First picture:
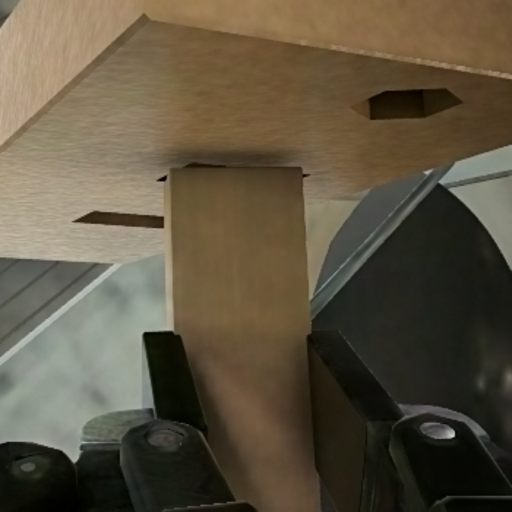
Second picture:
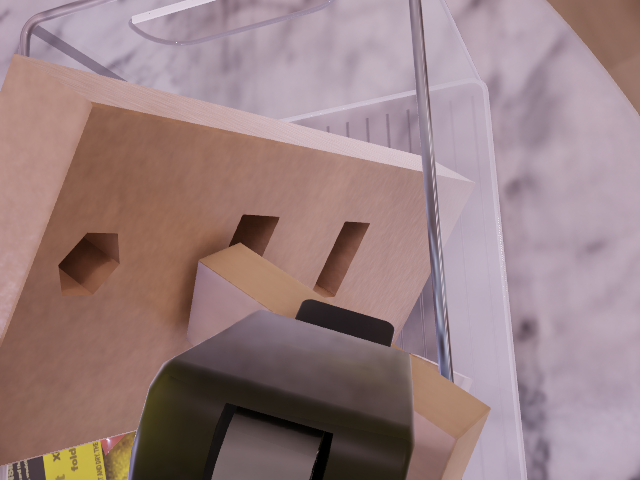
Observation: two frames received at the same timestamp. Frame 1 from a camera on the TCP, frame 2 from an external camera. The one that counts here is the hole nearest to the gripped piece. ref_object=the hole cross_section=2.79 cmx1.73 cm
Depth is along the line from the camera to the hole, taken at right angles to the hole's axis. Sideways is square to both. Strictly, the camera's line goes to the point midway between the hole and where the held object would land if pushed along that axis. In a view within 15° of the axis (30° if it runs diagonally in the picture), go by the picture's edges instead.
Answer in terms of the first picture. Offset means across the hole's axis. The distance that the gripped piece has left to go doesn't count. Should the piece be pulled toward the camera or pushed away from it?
pushed
